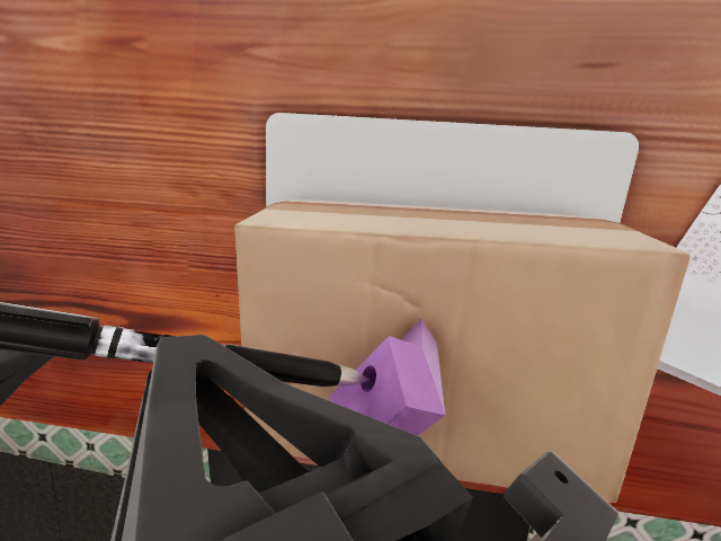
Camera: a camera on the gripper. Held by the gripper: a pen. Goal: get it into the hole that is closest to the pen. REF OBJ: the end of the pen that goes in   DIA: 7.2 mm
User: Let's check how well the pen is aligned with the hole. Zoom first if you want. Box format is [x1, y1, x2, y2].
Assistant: [300, 320, 420, 440]
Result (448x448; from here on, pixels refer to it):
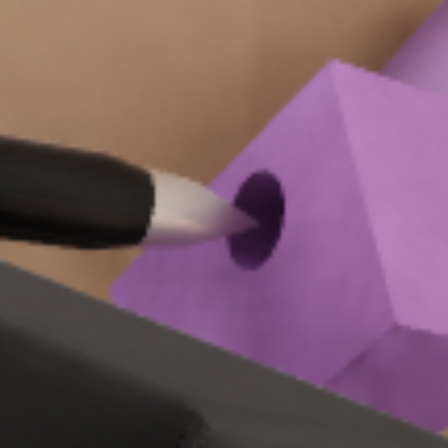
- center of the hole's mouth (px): (255, 220)
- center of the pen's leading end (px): (261, 224)
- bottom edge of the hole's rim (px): (243, 271)
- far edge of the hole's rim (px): (229, 213)
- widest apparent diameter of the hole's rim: 102 px
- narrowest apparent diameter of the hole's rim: 54 px
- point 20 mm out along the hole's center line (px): (98, 180)
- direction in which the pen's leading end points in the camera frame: [0.87, 0.25, 0.44]
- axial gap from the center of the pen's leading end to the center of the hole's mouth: 1.6 mm
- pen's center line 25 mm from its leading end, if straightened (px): (58, 173)
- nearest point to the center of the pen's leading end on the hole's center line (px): (243, 217)
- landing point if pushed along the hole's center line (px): (273, 227)

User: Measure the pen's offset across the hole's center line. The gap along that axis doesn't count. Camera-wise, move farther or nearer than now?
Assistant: Farther

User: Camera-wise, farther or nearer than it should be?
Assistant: Nearer
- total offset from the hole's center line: 3.8 mm
